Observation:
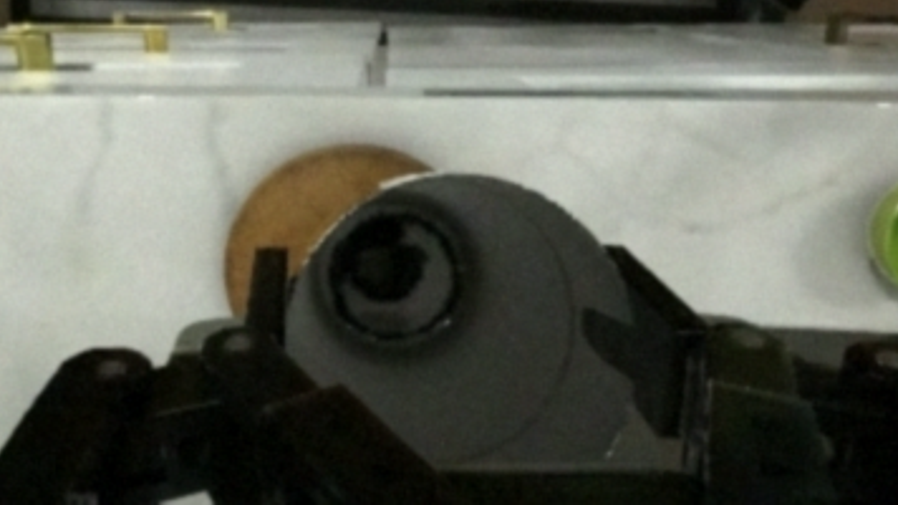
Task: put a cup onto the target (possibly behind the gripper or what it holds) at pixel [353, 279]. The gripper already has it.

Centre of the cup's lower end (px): (392, 274)
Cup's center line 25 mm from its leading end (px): (403, 287)
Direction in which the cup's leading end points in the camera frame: [0.00, 0.03, 1.00]
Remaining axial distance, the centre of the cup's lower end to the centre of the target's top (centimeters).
Can't tell exactly from this far: roughly 3.00 to 5.90 cm. A closer look would settle it.
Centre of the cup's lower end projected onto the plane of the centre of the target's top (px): (392, 239)
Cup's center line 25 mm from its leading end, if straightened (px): (393, 306)
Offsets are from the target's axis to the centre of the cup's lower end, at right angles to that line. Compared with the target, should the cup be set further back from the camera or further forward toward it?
Further back
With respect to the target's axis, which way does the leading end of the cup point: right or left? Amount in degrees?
Left, 6°
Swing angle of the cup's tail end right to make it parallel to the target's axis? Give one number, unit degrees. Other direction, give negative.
-6
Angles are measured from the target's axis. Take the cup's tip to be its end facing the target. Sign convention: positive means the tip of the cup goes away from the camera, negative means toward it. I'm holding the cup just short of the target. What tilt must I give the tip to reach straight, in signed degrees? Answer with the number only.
-13
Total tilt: 14°
